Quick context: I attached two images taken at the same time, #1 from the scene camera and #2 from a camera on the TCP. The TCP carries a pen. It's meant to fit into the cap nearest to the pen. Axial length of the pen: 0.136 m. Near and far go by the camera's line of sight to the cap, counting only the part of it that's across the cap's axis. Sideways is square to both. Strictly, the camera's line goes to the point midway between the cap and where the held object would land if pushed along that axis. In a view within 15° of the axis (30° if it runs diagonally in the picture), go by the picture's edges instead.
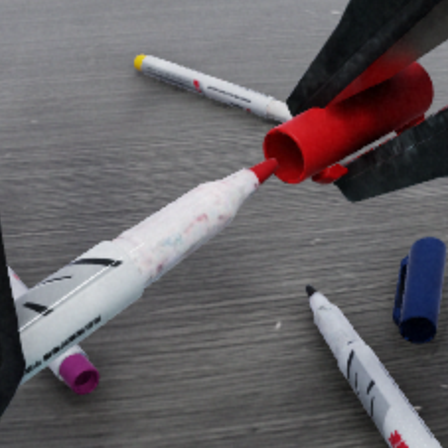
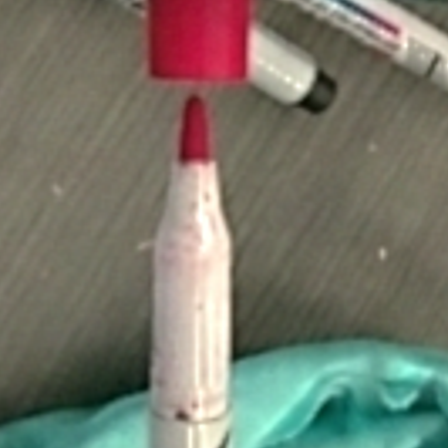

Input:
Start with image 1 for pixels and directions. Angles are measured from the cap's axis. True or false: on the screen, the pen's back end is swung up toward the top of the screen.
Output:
False
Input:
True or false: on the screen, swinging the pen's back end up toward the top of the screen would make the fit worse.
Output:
False
